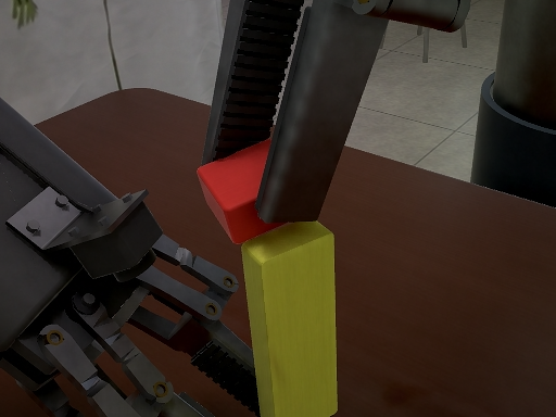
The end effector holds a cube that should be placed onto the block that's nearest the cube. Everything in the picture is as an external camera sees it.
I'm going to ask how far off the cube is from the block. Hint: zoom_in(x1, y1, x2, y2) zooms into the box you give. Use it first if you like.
zoom_in(120, 110, 330, 320)
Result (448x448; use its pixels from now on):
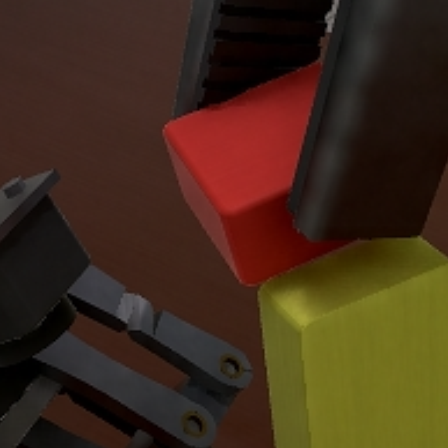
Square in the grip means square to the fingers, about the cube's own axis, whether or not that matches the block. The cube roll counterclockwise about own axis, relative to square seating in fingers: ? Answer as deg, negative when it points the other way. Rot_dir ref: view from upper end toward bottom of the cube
-7
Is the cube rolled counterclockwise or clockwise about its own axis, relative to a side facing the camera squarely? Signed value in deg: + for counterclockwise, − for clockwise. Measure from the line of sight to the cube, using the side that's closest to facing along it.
15
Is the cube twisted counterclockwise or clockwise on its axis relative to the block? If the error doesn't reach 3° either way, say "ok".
Clockwise
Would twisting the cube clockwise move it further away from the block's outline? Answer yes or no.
Yes
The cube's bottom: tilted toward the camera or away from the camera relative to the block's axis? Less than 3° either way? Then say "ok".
Away
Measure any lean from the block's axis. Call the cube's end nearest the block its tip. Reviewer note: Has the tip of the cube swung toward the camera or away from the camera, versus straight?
The tip has swung 5° away from the camera.
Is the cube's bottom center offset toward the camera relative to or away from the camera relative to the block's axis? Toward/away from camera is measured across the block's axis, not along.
Away
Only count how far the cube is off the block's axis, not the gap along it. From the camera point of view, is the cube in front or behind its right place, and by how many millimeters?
Behind, 15 mm
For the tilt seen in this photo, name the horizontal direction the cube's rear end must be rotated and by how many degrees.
Right, 8°
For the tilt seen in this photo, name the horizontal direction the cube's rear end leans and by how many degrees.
Left, 8°
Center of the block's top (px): x=357, y=270
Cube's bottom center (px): x=296, y=206
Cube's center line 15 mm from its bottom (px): x=276, y=131
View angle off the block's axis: 55°
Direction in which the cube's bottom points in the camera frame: [0.18, 0.77, 0.61]
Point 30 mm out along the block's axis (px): x=347, y=98
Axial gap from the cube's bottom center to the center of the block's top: 3 mm
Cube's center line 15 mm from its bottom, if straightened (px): x=289, y=125
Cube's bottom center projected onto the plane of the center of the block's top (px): x=297, y=221
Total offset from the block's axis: 17 mm
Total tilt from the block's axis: 9°
